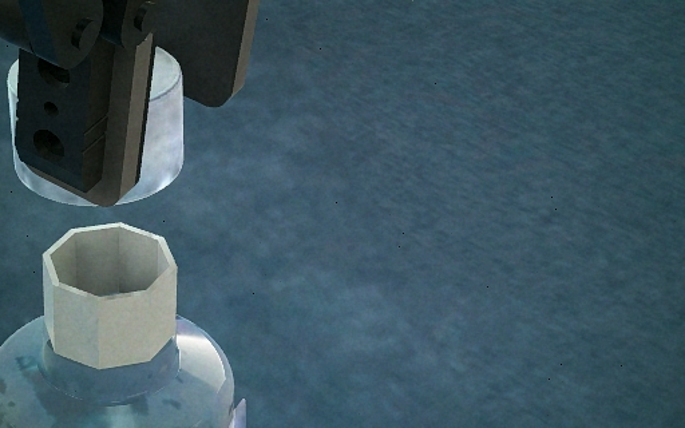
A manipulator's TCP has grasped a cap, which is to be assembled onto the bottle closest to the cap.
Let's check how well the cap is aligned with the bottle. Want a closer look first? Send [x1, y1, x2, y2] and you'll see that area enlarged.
[0, 60, 300, 360]
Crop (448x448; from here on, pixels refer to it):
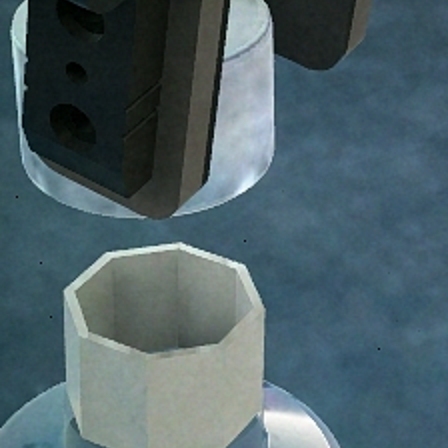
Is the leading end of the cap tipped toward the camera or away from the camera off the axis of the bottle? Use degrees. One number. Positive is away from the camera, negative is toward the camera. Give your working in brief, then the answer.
Leading end at (149, 158)
10 mm back along its center line: (146, 92)
If it were straight, that would be at (149, 94)
The difference has a component of 2.6 px away from the camera
At about 4.03 px/mm, that's 2.6 / 4.03 = 0.6 mm
Its top leans asin(0.6 / 10) = 3° that way, so its leading end points toward the camera
Answer: -3
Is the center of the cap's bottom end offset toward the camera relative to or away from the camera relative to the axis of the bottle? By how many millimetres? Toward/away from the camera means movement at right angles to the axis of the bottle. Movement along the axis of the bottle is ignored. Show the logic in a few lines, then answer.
Leading end at (149, 158), bottle at (165, 298)
Gap along the axis ≈ 21.2 mm
Pushed straight on, it lands at (149, 287)
Its miss has a component of 11.1 px away from the camera
Scale that way ≈ 4.34 px/mm
Offset = 11.1 / 4.34 = 2.6 mm
Answer: Away, 2.6 mm
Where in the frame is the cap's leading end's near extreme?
(148, 223)
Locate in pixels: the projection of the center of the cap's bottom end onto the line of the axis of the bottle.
(165, 169)
